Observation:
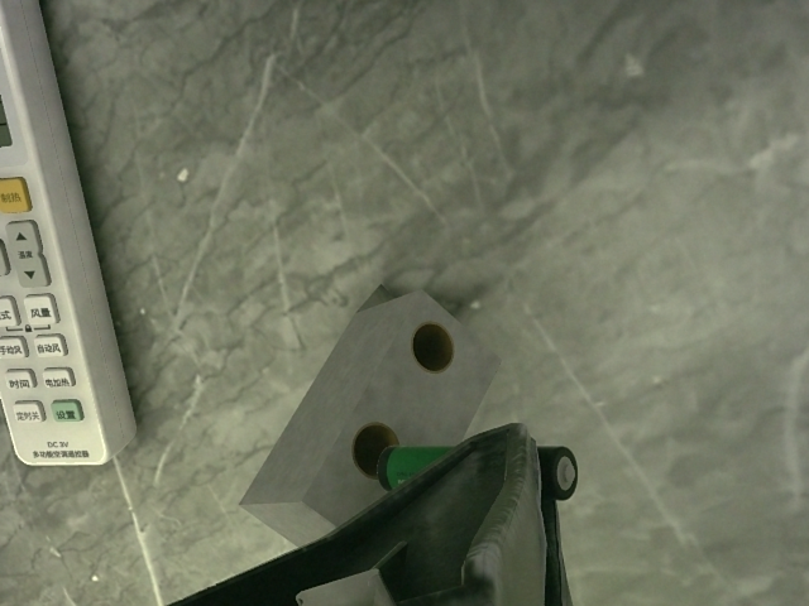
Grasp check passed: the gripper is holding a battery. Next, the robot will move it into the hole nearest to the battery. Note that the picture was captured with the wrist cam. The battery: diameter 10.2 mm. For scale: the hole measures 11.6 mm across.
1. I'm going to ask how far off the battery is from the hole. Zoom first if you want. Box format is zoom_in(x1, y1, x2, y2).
zoom_in(300, 390, 480, 570)
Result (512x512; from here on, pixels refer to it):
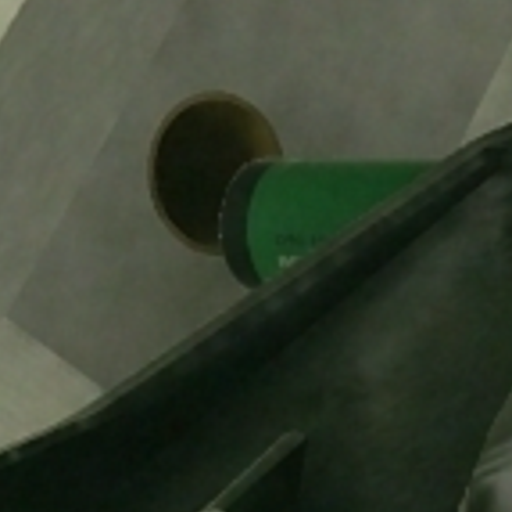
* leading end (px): (256, 225)
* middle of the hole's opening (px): (217, 172)
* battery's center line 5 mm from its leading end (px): (307, 227)
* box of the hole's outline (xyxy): [154, 99, 279, 247]
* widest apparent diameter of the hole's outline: 148 px
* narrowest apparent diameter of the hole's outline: 124 px
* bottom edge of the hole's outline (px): (225, 247)
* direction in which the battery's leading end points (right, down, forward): [-0.77, 0.09, 0.63]
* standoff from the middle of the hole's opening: 0.90 cm
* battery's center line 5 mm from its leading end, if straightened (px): (292, 222)
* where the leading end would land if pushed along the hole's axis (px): (196, 231)
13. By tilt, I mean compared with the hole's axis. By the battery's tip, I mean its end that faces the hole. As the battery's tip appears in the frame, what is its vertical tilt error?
Tip tilted up
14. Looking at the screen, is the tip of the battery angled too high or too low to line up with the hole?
Too high
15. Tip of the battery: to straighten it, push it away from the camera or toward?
Away
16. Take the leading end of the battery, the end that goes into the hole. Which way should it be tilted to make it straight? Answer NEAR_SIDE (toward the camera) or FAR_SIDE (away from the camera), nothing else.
FAR_SIDE
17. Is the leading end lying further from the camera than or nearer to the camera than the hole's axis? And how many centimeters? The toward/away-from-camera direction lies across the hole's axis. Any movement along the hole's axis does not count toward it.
0.25 cm nearer
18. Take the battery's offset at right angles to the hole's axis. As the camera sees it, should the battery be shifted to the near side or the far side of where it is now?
the far side
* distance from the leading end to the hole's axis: 0.50 cm
